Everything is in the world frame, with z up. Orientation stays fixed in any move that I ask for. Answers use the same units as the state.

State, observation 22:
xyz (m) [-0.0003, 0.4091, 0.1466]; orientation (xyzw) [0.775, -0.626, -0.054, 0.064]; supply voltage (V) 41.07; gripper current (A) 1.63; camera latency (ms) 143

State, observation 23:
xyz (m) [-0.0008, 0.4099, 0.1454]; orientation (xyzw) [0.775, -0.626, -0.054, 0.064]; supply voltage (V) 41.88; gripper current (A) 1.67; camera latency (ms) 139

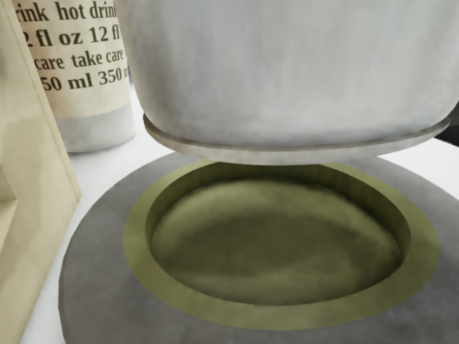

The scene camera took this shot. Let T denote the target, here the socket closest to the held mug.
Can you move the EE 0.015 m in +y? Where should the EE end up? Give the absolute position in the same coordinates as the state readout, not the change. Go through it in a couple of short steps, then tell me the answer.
Now at [-0.0008, 0.4099, 0.1454]
Move by [0.0000, 0.0150, 0.0000]
x: -0.0008 + 0.0000 = -0.0008
y: 0.4099 + 0.0150 = 0.4249
z: 0.1454 + 0.0000 = 0.1454
Final answer: [-0.0008, 0.4249, 0.1454]

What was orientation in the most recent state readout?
[0.775, -0.626, -0.054, 0.064]

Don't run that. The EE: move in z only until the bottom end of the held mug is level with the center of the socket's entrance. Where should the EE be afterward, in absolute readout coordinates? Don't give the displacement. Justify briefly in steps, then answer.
Now at [-0.0008, 0.4099, 0.1454]
Move by [0.0000, 0.0000, -0.0348]
x: -0.0008 + 0.0000 = -0.0008
y: 0.4099 + 0.0000 = 0.4099
z: 0.1454 - 0.0348 = 0.1106
Final answer: [-0.0008, 0.4099, 0.1106]
